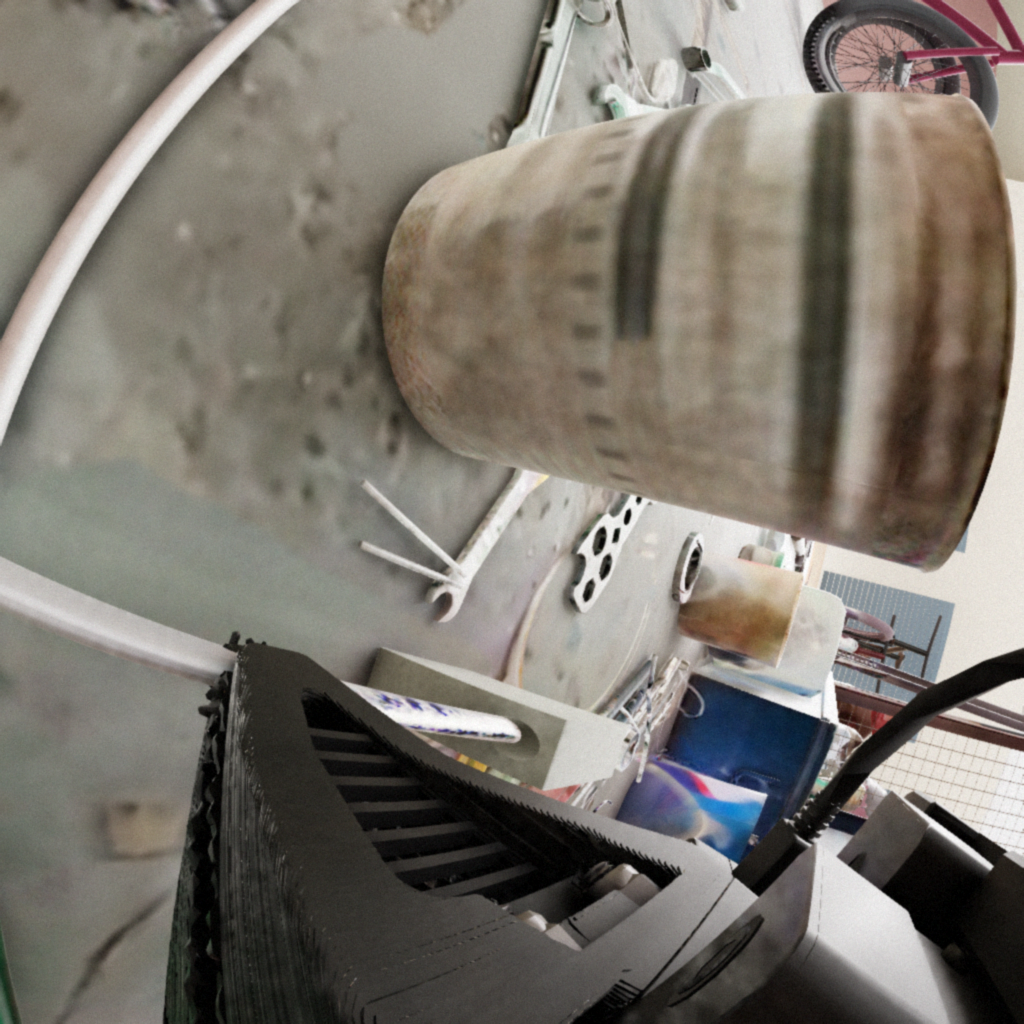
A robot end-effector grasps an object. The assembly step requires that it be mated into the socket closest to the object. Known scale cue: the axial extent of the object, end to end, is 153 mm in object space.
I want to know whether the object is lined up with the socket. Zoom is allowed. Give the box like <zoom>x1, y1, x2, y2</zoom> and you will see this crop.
<zoom>360, 630, 570, 840</zoom>
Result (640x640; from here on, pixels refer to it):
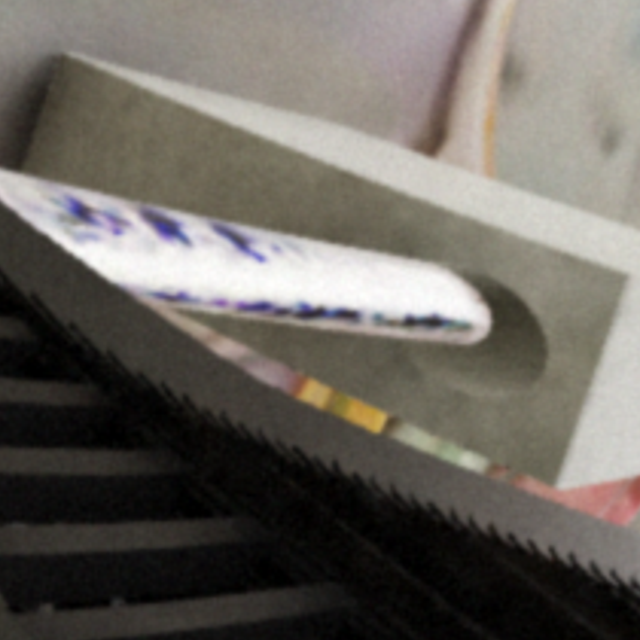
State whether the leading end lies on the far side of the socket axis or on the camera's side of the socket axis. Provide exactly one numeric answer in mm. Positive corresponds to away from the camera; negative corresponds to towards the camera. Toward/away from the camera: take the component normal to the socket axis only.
0
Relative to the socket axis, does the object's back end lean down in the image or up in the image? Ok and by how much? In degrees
3 deg up
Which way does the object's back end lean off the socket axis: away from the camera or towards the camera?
away
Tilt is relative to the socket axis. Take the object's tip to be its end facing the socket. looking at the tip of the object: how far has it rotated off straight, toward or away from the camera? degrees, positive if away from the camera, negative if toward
-5°
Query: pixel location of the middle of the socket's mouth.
(464, 329)
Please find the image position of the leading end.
(439, 302)
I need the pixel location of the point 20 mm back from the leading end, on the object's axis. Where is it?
(299, 280)
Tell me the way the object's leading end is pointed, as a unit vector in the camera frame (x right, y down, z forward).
[0.55, 0.41, 0.73]
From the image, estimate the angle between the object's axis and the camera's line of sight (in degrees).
35
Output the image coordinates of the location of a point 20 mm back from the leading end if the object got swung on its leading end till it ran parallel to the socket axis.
(317, 292)
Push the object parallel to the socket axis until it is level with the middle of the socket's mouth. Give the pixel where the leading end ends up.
(464, 304)
